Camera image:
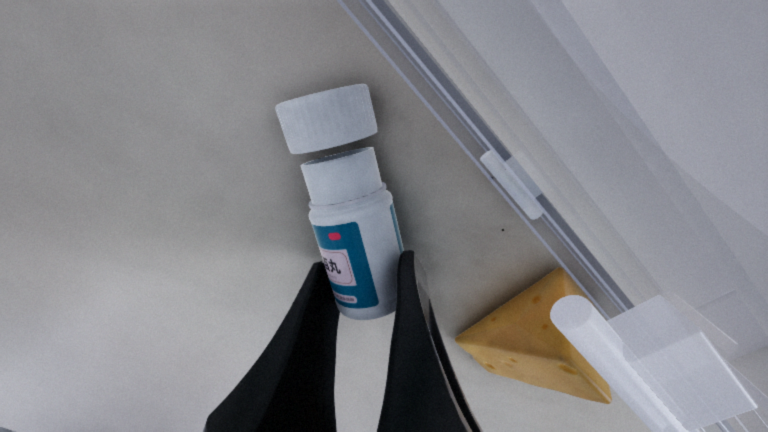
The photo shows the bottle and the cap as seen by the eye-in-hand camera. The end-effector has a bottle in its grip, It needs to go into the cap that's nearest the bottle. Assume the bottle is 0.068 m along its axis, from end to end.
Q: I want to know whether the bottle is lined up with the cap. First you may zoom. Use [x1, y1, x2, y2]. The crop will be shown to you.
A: [190, 100, 420, 330]
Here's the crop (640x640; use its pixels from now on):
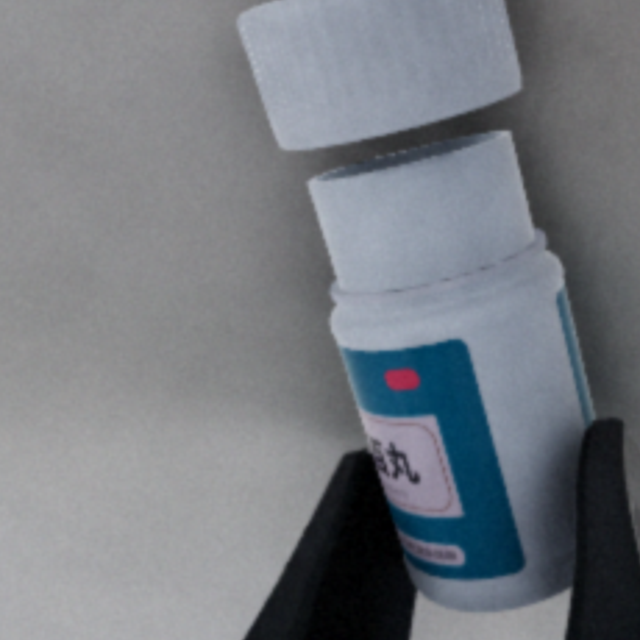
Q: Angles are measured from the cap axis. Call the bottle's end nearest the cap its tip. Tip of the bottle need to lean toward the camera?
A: Yes
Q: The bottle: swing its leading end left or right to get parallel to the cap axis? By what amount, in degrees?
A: Left, 0.7 degrees
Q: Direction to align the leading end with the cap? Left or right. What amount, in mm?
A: Right, 0.6 mm
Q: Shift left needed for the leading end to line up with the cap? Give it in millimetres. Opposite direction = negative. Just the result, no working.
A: -0.6
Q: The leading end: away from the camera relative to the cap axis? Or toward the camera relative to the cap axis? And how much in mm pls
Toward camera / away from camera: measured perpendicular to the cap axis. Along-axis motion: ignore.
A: Can't tell exactly from this view: somewhere between 3.0 mm toward and 14.0 mm away. I'd look again from closer, or from another side.
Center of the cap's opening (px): [402, 115]
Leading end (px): [409, 155]
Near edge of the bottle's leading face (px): [411, 163]
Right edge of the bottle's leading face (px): [509, 131]
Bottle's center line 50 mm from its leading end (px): [491, 454]
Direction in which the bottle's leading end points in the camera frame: [-0.22, -0.93, -0.29]
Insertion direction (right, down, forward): [-0.22, -0.91, -0.36]
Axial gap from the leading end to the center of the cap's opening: 6.0 mm
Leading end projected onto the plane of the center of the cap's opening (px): [398, 115]
